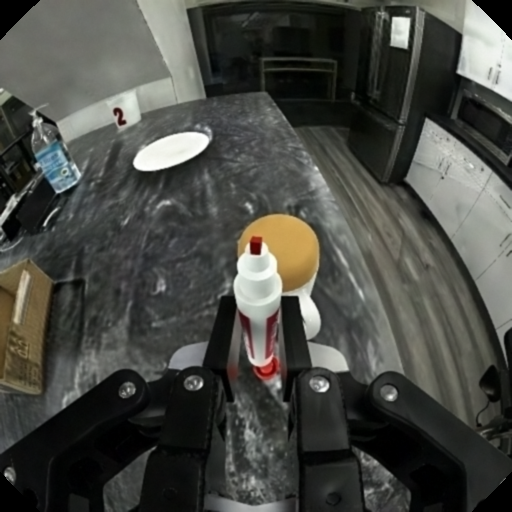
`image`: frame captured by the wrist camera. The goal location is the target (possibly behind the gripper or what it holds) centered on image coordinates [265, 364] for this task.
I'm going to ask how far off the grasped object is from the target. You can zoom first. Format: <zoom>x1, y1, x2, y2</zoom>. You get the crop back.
<zoom>230, 300, 330, 400</zoom>
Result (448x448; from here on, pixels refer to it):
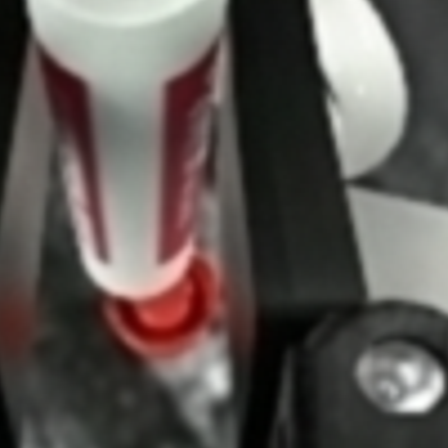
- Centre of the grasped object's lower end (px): (136, 247)
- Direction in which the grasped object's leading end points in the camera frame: [0.03, 0.64, 0.77]
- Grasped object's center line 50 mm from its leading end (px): (132, 131)
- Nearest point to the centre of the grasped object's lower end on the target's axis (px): (159, 285)

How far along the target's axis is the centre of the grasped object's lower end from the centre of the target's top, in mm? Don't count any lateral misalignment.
Unclear when looking along the axis: about 0 to 12 mm. A side view would help.
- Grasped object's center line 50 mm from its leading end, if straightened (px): (116, 153)

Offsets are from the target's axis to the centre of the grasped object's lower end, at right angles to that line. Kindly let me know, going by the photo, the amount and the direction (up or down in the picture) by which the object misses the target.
Up, 6 mm
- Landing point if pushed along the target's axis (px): (136, 250)

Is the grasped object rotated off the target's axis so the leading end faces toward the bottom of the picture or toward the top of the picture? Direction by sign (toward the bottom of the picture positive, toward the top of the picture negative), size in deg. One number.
3

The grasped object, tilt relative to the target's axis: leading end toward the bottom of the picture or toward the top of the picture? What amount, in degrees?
Down, 3 deg

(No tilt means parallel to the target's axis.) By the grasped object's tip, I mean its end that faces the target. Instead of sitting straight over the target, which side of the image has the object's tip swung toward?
Left

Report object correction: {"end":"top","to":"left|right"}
{"end":"top","to":"left"}
